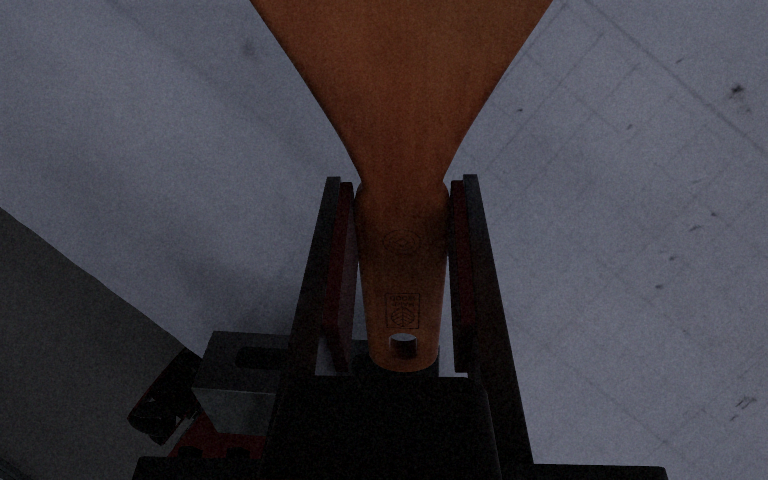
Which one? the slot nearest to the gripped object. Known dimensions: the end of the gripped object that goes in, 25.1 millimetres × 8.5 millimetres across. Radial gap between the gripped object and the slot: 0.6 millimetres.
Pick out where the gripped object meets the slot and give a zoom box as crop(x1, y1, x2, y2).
crop(260, 130, 540, 410)
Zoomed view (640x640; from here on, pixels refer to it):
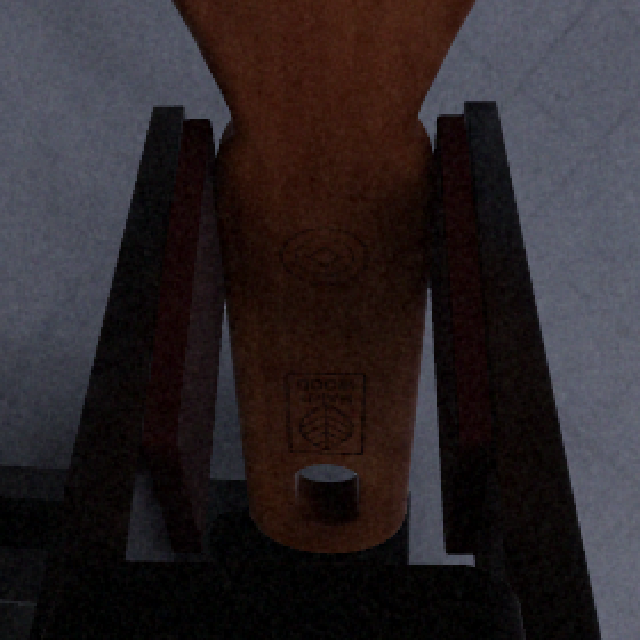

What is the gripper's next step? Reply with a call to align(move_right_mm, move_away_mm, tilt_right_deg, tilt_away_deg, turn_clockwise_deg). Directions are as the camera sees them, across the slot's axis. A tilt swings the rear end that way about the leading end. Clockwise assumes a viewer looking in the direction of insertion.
align(-6.9, 0.3, 0, 4, 3)

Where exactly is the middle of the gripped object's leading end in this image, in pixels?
[328, 536]

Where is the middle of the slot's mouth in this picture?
[287, 540]

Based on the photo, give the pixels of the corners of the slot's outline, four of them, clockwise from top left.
[214, 510], [366, 520], [363, 571], [206, 561]

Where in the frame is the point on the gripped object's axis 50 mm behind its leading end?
[326, 366]

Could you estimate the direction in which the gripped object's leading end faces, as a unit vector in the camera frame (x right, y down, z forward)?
[0.03, 0.65, 0.76]

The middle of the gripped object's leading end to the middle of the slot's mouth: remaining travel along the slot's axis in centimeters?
0.2 cm

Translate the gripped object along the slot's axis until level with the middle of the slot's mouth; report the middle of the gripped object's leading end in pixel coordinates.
[328, 541]

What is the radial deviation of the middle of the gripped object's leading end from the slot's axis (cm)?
0.7 cm
